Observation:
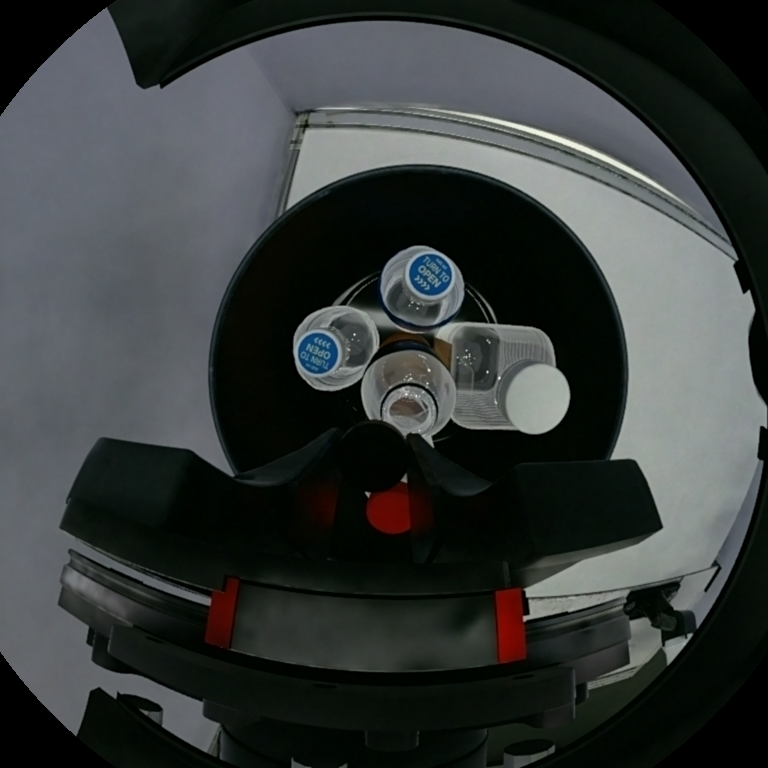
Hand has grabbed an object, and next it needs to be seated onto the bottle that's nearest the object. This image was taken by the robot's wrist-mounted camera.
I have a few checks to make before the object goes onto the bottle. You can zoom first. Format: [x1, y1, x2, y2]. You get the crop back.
[290, 340, 460, 510]
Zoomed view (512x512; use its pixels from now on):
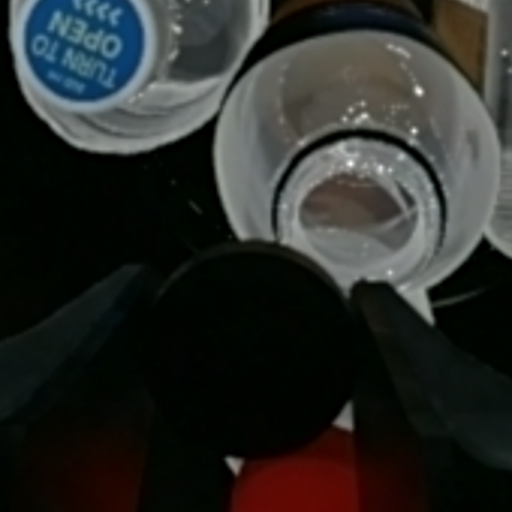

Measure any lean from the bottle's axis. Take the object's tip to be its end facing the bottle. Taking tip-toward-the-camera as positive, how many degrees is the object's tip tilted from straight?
-9 degrees

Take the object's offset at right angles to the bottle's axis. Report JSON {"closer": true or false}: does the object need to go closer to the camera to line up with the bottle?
{"closer": true}

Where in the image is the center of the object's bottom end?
(252, 340)

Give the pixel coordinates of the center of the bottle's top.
(359, 235)

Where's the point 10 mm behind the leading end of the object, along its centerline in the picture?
(249, 358)

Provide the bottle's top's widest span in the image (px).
153 px

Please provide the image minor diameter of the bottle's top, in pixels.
144 px

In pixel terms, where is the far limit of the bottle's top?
(348, 306)

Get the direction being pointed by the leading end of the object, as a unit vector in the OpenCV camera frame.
[0.00, -0.04, 1.00]

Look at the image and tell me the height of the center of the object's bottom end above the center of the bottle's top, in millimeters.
20.9 mm

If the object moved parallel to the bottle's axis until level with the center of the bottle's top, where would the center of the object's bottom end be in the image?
(264, 292)

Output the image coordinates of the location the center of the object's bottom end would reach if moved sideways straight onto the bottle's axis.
(359, 276)
